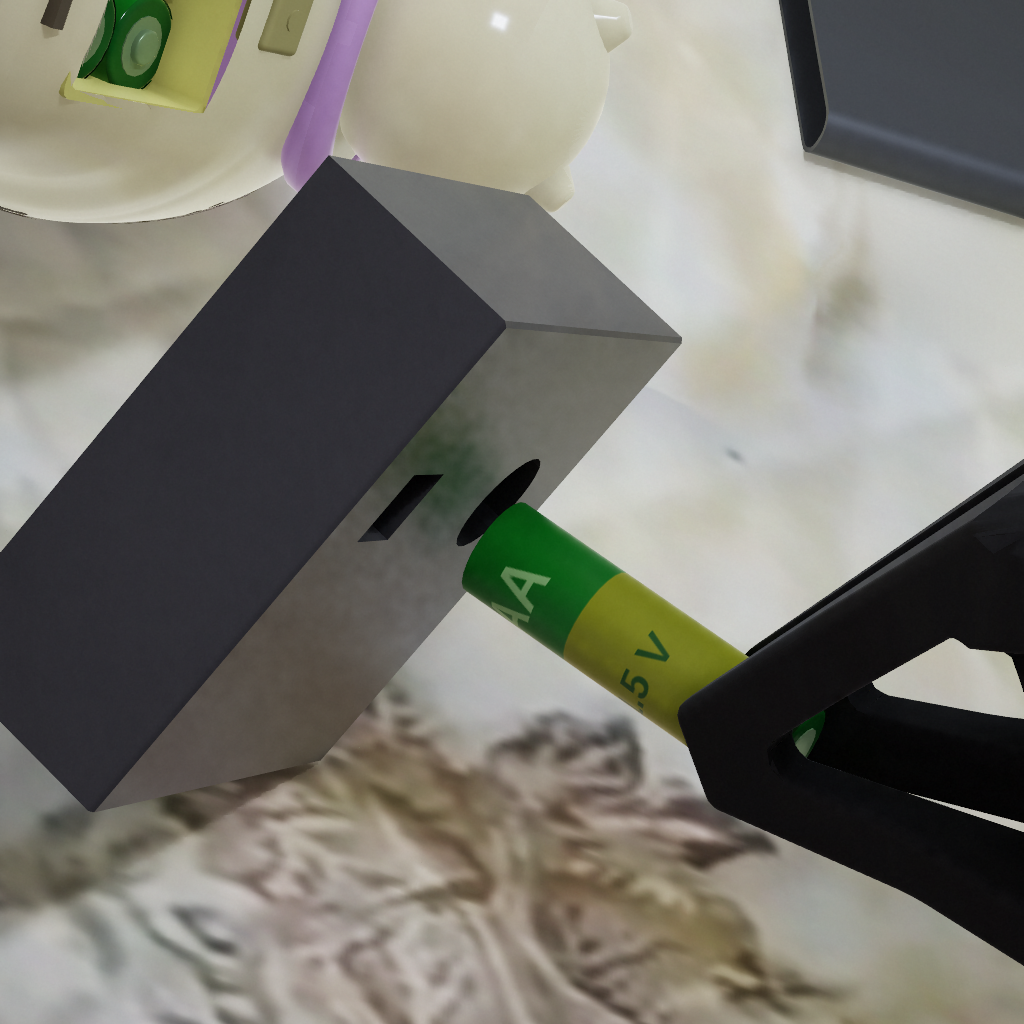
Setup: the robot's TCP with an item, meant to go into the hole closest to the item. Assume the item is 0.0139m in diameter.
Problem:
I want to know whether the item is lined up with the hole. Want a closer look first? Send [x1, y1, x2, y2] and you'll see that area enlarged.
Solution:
[310, 380, 740, 810]
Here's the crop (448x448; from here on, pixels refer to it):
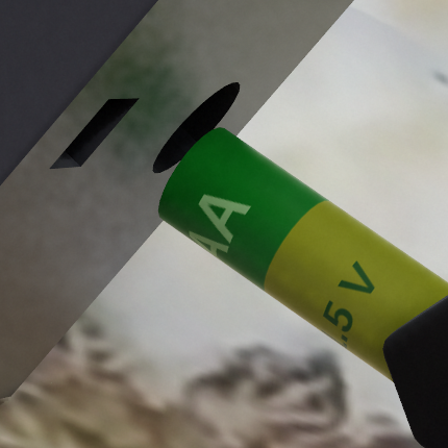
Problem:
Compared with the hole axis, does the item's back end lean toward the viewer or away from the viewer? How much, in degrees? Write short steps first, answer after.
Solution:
If it were straight, the item would be seen about 78° from end-on
It's seen about 71° from end-on
Its back end leans 78 - 71 = 7° toward the viewer, so its leading end points away from the viewer
Answer: Toward, 7 deg
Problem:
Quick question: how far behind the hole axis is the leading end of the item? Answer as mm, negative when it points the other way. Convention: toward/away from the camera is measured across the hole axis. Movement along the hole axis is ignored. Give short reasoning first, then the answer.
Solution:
Leading end at (184,167), hole at (196,127)
Gap along the axis ≈ 2.9 mm
Pushed straight in, it lands at (168,152)
Its miss has a component of 3.5 px toward the viewer
Scale that way ≈ 1.73 px/mm
Offset = 3.5 / 1.73 = 2.0 mm
Answer: -2.0
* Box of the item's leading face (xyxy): [149, 121, 219, 214]
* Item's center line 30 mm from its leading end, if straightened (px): (354,330)
